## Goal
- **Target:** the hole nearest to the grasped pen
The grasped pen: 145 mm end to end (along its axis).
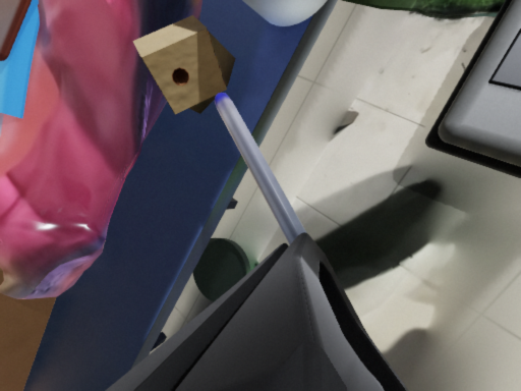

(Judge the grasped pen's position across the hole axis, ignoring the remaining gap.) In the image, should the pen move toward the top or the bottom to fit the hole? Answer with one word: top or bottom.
bottom

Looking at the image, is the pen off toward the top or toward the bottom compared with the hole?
It's off toward the top of the image.

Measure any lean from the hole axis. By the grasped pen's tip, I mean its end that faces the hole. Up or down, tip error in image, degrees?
Up 19°

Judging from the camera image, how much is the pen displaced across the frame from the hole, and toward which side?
11 mm toward the right

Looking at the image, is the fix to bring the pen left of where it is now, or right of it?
The fix is to bring it left.

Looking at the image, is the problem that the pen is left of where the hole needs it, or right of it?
It's right of it.
